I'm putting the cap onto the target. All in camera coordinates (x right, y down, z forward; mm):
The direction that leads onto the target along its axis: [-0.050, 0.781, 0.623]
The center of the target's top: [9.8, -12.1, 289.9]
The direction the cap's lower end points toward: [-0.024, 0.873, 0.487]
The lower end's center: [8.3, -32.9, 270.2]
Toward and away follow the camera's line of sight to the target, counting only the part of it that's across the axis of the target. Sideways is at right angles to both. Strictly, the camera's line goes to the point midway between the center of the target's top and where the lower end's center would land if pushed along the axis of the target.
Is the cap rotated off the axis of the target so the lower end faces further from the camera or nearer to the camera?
nearer
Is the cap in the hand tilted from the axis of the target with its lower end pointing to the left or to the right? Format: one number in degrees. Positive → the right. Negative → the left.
2
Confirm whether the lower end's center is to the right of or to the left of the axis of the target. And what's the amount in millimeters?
left, 2.7 mm
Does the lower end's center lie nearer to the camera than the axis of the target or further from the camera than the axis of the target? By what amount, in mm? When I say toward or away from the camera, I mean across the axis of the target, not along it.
nearer, 2.7 mm
